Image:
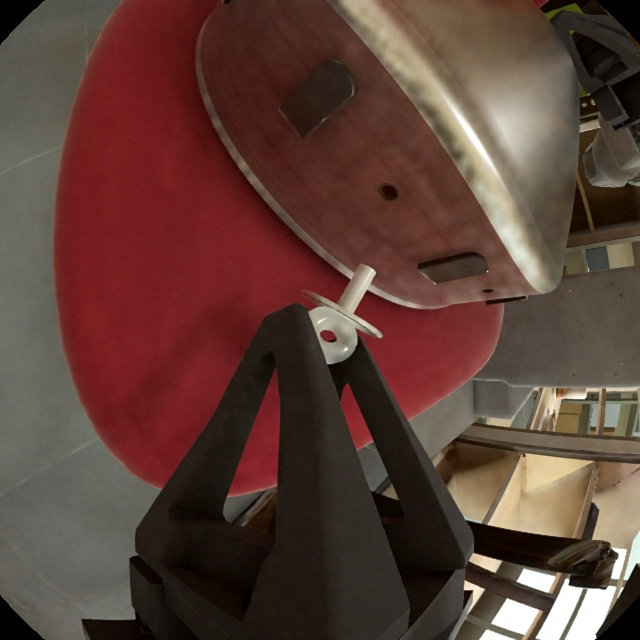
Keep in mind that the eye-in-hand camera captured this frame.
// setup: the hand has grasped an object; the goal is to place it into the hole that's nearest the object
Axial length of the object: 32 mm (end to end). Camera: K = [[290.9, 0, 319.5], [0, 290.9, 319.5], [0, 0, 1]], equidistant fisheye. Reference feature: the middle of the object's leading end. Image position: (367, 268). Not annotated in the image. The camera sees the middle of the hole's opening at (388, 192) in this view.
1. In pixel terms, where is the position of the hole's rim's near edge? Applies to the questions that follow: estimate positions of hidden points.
(391, 186)
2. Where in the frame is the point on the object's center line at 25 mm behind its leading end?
(326, 341)
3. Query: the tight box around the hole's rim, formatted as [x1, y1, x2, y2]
[380, 185, 396, 199]
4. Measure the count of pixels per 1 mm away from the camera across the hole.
2.1
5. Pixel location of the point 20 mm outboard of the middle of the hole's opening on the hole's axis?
(369, 227)
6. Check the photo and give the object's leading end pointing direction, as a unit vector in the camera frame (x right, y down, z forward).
[0.50, -0.87, 0.01]
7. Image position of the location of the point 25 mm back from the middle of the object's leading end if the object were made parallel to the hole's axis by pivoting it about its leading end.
(333, 338)
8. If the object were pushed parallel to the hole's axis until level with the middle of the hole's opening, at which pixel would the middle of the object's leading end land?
(398, 204)
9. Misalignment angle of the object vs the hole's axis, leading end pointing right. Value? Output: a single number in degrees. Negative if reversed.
2.6
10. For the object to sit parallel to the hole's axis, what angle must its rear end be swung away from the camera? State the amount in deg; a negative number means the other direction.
-21.7
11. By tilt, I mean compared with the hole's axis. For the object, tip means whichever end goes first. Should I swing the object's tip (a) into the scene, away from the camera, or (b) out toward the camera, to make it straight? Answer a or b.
a
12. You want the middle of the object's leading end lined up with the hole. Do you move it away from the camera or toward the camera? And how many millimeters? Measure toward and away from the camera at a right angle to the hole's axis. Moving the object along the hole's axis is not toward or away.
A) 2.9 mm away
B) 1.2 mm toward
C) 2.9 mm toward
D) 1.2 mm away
C
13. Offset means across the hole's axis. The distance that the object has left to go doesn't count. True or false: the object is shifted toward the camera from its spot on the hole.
False
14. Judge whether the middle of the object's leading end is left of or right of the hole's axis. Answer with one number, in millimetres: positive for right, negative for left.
5.2
